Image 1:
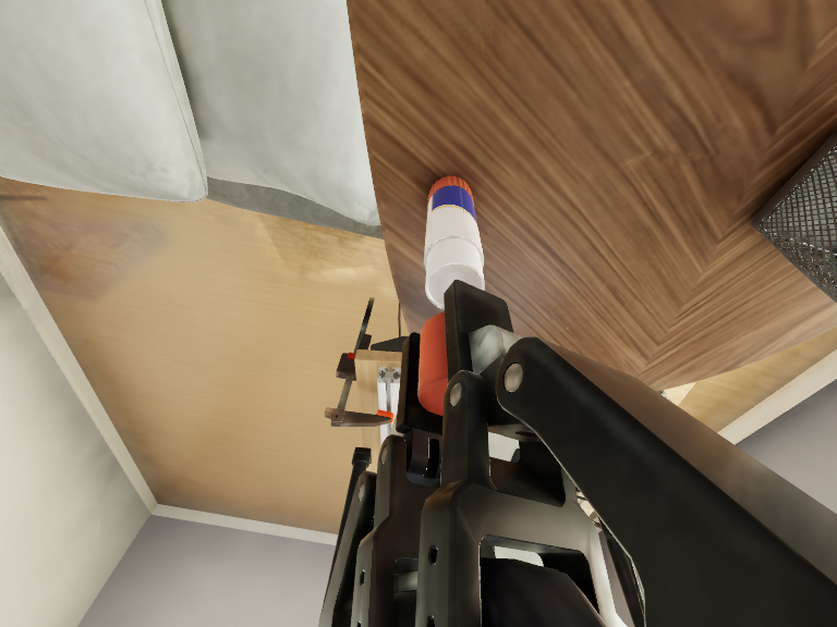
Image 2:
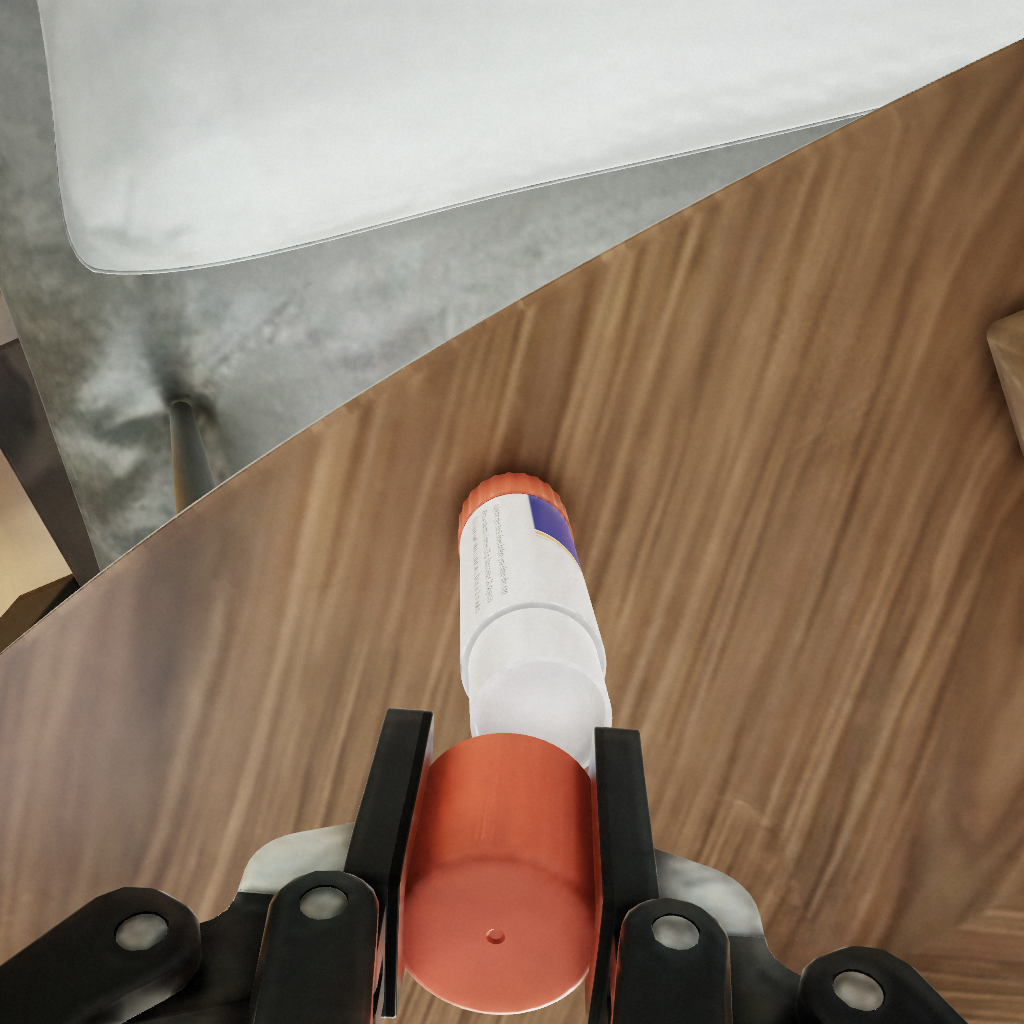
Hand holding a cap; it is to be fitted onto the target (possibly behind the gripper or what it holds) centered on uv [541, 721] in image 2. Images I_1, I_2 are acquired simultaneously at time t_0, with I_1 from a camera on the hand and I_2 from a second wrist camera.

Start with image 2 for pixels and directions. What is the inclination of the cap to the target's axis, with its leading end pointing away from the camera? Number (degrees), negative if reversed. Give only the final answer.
-2
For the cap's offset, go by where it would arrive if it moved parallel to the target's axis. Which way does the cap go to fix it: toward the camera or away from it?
Toward the camera, 3 mm.
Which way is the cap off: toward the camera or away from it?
Away from the camera, 3 mm.
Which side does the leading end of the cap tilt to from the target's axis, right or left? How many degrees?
6° right
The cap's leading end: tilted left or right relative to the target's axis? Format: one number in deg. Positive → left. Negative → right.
-6
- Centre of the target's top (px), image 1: [454, 288]
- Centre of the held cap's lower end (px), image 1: [457, 335]
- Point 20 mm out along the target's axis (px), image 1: [456, 321]
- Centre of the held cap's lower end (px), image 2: [507, 810]
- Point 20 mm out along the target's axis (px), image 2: [551, 789]
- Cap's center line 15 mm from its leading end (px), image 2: [501, 878]
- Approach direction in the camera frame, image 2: [-0.05, -0.32, 0.95]
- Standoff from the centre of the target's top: 19 mm
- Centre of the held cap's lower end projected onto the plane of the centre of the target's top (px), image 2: [502, 743]
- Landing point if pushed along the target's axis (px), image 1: [455, 303]
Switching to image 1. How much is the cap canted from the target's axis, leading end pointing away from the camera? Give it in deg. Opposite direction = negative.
-7
